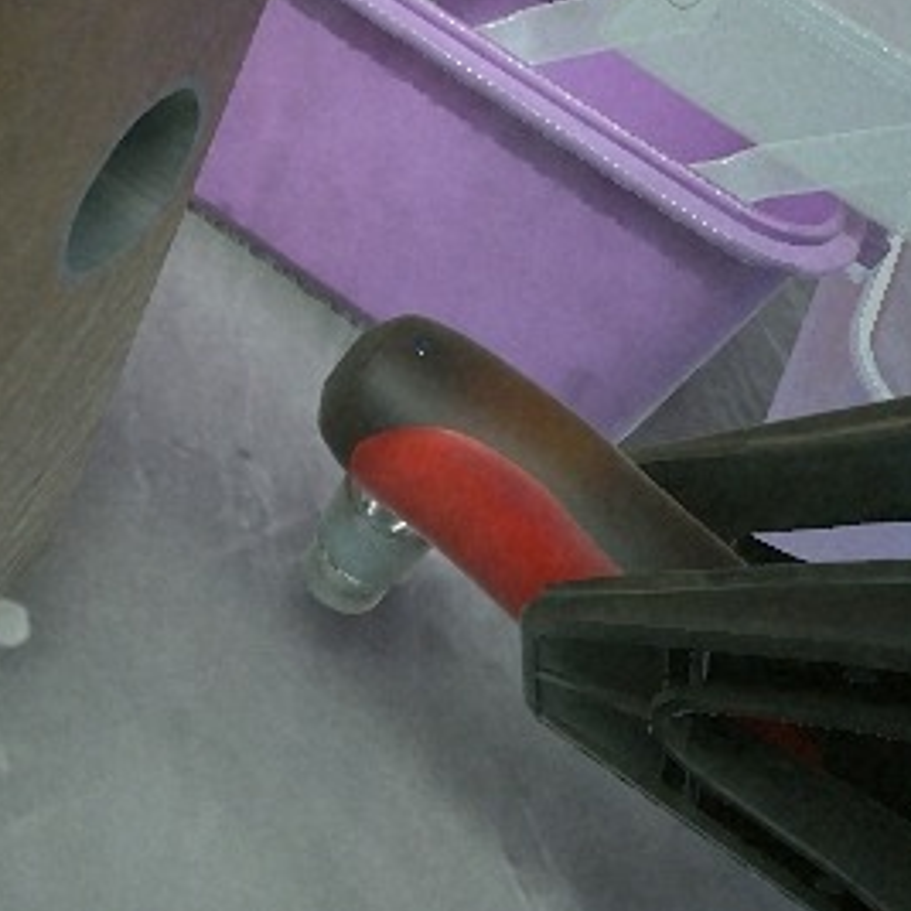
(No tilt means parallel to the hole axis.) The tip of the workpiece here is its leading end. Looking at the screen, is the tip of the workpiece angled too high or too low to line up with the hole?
Too high

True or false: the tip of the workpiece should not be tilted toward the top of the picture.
True

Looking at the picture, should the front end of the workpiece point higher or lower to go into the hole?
lower

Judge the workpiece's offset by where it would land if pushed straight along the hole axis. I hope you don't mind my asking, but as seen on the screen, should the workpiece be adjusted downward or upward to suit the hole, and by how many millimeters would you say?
Upward, 2 mm

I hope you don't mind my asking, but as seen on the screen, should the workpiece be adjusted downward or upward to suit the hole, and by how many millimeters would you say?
Upward, 2 mm

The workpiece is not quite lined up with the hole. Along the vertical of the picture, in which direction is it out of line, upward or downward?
Downward

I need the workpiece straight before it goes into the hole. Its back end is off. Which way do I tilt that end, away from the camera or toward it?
Toward the camera.

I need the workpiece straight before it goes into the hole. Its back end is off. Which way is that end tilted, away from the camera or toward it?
Away from the camera.
